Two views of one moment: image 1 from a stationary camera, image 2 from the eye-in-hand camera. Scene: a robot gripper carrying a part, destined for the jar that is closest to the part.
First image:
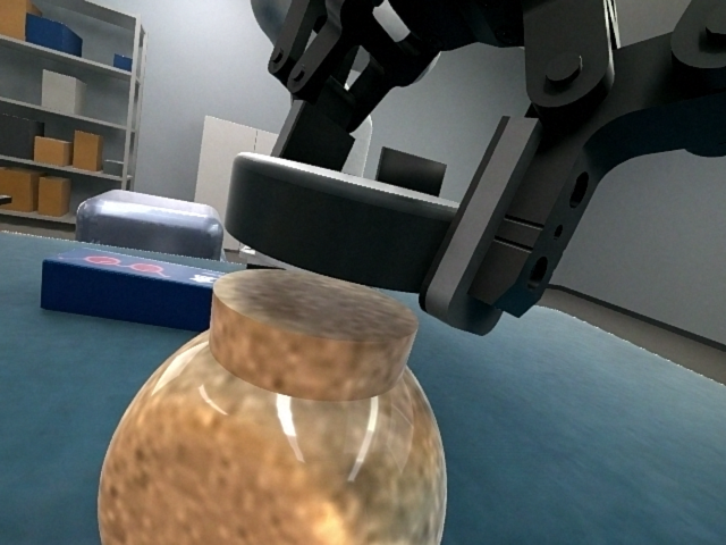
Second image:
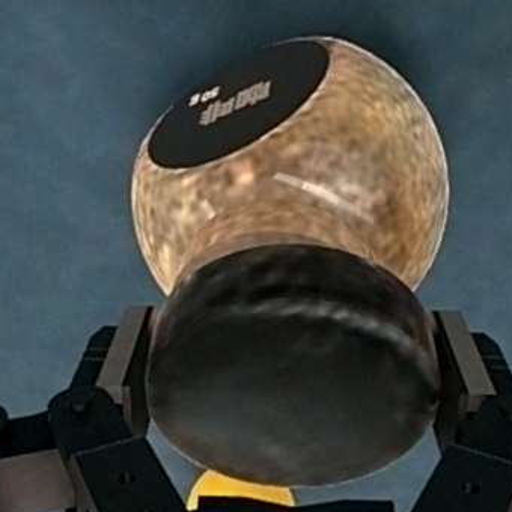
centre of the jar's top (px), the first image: (320, 298)
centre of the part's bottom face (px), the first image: (354, 247)
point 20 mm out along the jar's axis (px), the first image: (335, 225)
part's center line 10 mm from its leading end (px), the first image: (363, 209)
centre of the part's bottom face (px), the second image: (290, 350)
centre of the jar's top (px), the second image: (275, 317)
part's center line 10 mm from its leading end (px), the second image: (290, 383)
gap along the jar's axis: 15.6 mm
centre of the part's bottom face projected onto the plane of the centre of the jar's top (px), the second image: (293, 306)
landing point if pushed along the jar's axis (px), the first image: (342, 303)

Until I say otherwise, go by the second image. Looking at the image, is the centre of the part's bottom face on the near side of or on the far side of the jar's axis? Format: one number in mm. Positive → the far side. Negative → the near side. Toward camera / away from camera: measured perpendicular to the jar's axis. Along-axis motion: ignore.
-4.4

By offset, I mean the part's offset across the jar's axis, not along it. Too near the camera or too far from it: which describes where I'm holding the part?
Too near the camera.

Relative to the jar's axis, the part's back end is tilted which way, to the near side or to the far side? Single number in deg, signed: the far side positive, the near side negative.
1.1

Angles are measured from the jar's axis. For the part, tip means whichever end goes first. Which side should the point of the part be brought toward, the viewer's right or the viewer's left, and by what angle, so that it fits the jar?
The viewer's right, 3.3°

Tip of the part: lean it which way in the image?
Right

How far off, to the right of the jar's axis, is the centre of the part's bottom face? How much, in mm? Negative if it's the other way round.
4.2
